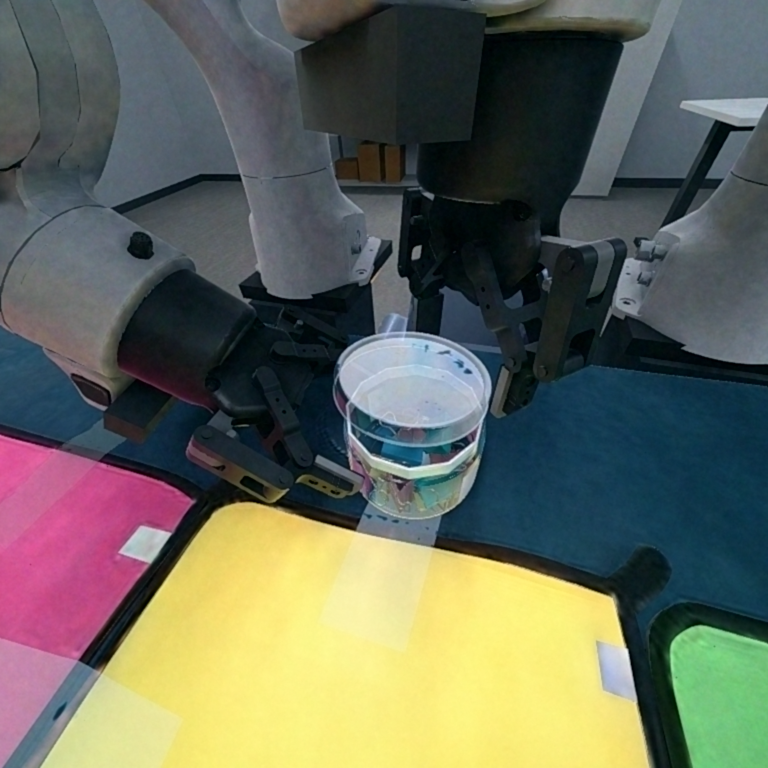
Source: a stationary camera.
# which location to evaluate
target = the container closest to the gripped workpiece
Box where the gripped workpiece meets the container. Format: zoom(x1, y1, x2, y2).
zoom(310, 250, 550, 490)
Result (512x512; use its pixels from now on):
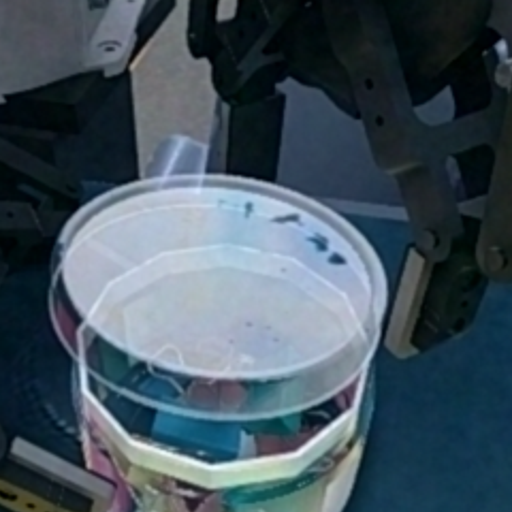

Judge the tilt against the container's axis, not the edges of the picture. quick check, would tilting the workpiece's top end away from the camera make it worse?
yes

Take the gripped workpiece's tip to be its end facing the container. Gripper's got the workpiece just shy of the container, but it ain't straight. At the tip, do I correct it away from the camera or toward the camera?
Away

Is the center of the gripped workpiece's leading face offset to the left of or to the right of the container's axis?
left

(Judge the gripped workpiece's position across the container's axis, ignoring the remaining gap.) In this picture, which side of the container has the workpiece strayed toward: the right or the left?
It has strayed toward the left.

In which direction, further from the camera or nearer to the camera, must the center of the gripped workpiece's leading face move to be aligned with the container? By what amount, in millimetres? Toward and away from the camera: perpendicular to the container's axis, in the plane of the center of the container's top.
6.7 mm nearer

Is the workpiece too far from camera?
Yes

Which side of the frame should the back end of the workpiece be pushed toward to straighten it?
Left

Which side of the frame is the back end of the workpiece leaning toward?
Right

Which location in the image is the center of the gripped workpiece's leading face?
(213, 293)

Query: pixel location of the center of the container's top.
(222, 340)

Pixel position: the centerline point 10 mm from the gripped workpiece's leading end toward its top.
(216, 268)

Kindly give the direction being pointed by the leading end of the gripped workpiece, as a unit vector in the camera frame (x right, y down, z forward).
[-0.05, 0.77, 0.63]

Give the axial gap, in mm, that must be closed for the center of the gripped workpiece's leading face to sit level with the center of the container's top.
14.9 mm

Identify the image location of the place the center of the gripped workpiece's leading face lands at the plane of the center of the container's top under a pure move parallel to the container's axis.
(213, 324)

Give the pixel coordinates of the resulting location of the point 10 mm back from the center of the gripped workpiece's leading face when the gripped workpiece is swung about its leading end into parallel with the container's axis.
(213, 270)
